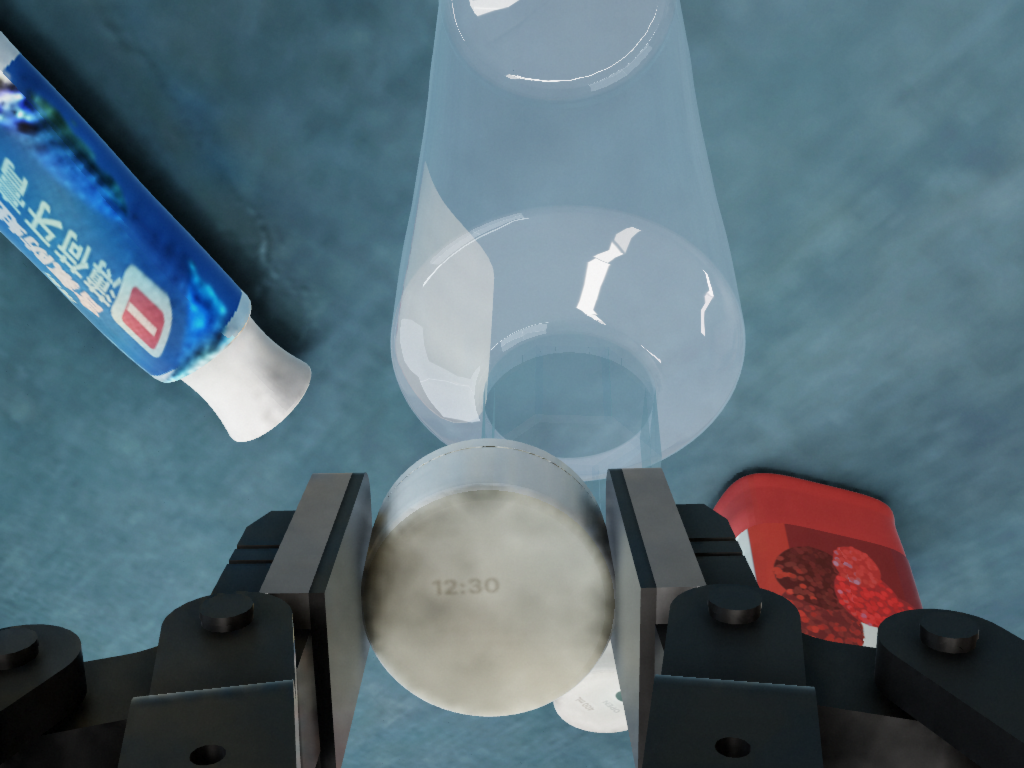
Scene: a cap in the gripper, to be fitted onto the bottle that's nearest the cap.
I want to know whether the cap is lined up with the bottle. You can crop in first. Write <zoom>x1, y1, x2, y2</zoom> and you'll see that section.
<zoom>260, 218, 810, 768</zoom>
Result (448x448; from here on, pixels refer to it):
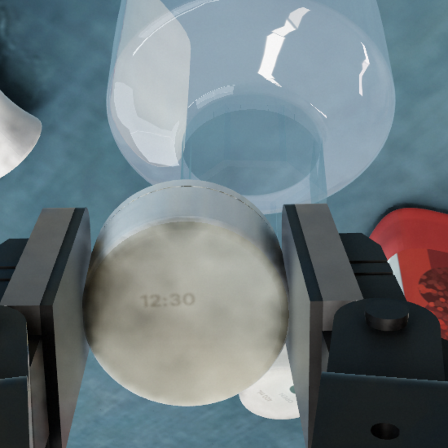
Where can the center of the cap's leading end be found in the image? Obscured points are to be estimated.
(187,268)
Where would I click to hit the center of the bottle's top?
(252,214)
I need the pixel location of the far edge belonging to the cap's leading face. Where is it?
(187,353)
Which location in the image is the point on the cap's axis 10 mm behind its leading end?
(186,295)
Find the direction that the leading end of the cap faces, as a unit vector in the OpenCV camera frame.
[0.00, -0.30, 0.95]
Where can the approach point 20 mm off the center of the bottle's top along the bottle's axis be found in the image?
(253,306)
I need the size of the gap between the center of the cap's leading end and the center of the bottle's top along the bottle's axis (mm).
9
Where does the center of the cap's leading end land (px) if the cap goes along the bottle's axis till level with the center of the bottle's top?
(189,227)
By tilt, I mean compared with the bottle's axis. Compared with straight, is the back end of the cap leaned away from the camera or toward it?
Toward the camera
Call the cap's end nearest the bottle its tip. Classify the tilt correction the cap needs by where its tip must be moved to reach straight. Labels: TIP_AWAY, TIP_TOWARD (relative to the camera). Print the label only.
TIP_TOWARD
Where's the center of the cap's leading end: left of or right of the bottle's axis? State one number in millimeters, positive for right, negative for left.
-11
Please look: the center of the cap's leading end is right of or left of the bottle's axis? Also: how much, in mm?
11 mm left
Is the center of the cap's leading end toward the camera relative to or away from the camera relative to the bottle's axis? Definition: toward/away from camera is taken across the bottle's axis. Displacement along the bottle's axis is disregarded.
Away
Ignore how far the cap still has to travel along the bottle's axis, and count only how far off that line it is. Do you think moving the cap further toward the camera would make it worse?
No
